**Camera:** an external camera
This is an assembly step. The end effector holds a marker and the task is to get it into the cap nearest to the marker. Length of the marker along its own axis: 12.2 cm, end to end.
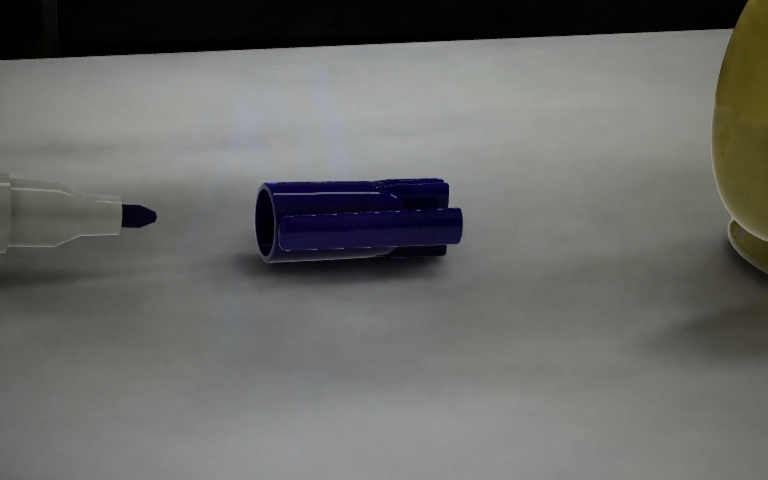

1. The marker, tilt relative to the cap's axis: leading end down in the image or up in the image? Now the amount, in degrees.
4° down

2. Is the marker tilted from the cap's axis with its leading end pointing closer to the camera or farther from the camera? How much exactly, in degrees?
0°

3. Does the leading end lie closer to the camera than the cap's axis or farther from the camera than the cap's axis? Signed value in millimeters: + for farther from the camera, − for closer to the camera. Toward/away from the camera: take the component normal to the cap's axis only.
-1

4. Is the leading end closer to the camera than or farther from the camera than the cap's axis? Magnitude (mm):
1 mm closer
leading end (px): (157, 217)
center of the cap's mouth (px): (264, 222)
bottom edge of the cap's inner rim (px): (265, 256)
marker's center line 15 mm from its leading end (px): (78, 214)
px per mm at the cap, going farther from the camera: 1.4
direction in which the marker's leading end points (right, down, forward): [0.93, 0.03, 0.35]
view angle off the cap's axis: 74°
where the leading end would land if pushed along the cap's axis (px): (265, 213)
